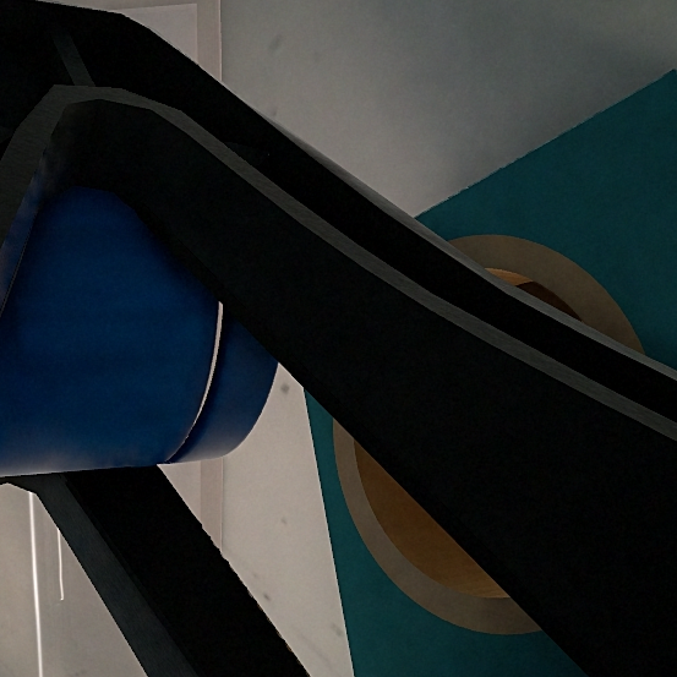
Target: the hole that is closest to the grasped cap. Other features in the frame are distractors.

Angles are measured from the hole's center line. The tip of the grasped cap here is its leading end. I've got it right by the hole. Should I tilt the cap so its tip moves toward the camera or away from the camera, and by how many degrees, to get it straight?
Tip away from the camera, 10°
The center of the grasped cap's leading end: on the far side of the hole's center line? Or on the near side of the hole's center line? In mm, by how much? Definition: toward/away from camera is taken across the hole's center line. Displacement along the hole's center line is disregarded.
6.3 mm to the far side
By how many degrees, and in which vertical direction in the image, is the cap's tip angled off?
4° up
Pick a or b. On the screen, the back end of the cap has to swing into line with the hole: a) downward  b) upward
b
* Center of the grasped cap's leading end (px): (199, 278)
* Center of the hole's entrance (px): (467, 429)
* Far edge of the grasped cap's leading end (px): (137, 285)
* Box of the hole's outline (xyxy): [353, 268, 623, 597]
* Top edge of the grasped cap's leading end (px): (195, 99)
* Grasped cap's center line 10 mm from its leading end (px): (84, 277)
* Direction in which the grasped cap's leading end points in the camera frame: [0.89, -0.02, 0.45]
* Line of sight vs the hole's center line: 38 degrees
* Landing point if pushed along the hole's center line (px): (423, 303)
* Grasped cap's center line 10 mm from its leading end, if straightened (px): (92, 266)
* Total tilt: 11 degrees
